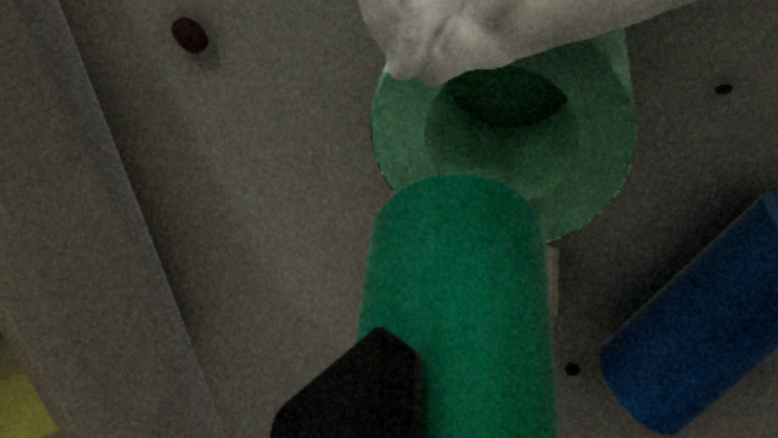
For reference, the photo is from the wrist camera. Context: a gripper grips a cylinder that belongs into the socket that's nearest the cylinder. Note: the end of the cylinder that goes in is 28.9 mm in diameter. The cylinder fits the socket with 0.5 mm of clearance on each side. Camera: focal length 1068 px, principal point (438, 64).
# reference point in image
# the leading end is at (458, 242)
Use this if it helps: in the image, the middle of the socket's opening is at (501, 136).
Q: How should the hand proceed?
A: Swing the cylinder's tail end 5° left and 7° towards the camera, pivoting on its leading end. Move the cylinder 5 mm right and 3 mm towards the camera. Then guide it straight in.

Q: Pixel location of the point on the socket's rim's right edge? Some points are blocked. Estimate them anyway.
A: (579, 147)

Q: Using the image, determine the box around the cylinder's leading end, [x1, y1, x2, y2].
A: [371, 172, 545, 306]

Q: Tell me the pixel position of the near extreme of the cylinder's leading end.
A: (468, 172)

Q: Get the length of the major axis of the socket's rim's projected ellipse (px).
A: 156

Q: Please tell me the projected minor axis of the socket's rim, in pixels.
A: 137

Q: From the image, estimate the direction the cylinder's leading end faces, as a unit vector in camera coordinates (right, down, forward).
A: [0.04, -0.51, 0.86]

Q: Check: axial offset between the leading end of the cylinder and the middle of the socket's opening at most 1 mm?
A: no

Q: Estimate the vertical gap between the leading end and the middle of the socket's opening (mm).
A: 34

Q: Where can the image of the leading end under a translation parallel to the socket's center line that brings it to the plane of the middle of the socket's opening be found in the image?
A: (474, 144)

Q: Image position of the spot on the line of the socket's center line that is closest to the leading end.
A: (490, 233)

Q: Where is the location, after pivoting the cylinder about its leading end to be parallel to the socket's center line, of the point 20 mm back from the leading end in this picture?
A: (445, 317)
